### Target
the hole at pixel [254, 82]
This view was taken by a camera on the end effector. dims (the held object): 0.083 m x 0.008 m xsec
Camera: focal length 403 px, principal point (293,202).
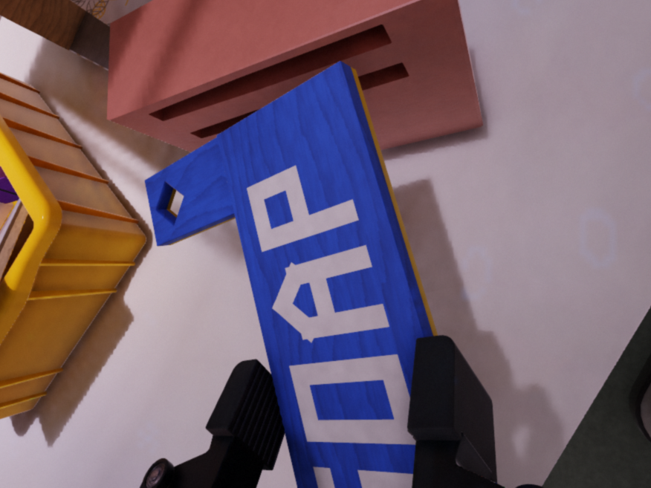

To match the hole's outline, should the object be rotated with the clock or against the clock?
with
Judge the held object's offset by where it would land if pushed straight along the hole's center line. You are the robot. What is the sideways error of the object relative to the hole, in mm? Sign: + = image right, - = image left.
-7.7 mm
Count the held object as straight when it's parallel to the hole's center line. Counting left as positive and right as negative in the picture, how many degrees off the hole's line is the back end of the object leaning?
-10.4°
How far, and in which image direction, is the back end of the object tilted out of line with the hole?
10.4° to the right
